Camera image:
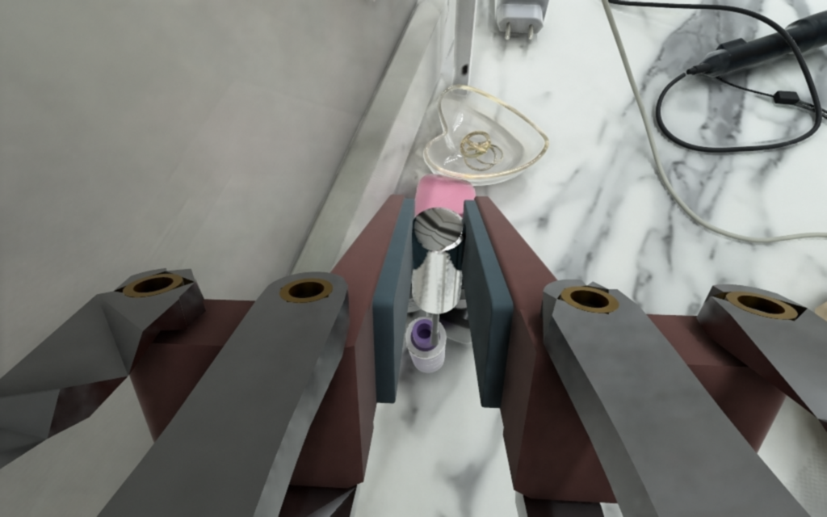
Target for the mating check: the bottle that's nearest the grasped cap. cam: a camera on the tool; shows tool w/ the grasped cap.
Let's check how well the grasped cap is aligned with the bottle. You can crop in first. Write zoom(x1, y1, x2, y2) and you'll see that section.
zoom(390, 300, 490, 400)
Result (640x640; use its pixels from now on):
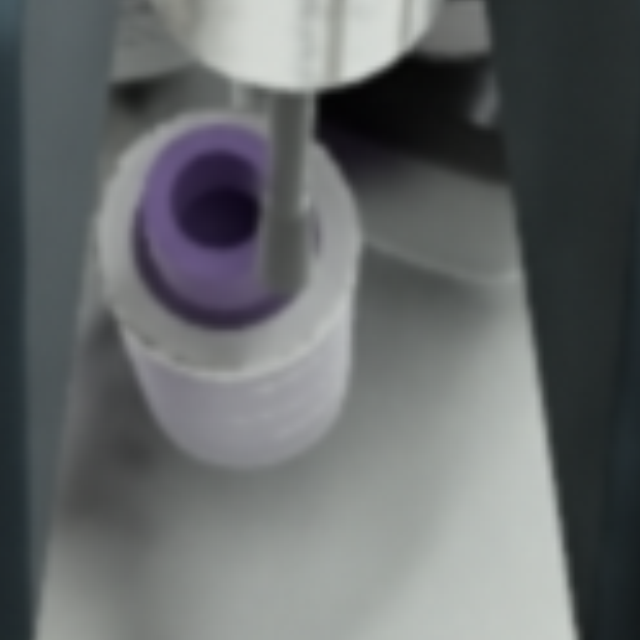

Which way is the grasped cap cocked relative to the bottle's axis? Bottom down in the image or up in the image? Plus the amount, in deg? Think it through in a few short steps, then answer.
Bottom at [284, 269]
30 mm back along its center line: [290, 89]
If it were straight, that would be at [277, 155]
The difference has a component of 67.5 px up in the image
At about 16.62 px/mm, that's 67.5 / 16.62 = 4.1 mm
Its top leans asin(4.1 / 30) = 8° that way, so its bottom points down in the image
Answer: 8 degrees down

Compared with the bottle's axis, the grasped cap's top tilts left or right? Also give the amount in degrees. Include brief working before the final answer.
Bottom at [284, 269]
30 mm back along its center line: [290, 89]
If it were straight, that would be at [277, 155]
The difference has a component of 14.3 px right
At about 17.07 px/mm, that's 14.3 / 17.07 = 0.8 mm
Its top leans asin(0.8 / 30) = 2° that way, so its bottom points left
Answer: 2 degrees right

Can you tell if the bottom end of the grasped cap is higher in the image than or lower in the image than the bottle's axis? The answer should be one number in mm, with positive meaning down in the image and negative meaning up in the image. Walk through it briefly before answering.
Bottom at [284, 269], bottle at [219, 199]
Gap along the axis ≈ 1.7 mm
Pushed straight in, it lands at [285, 274]
Its miss has a component of 75.6 px down in the image
Scale that way ≈ 14.07 px/mm
Offset = 75.6 / 14.07 = 5.4 mm
Answer: 5.4
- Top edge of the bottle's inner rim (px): [218, 150]
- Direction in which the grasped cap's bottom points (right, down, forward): [0.04, 0.54, 0.84]
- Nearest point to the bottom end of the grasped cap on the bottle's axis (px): [218, 193]
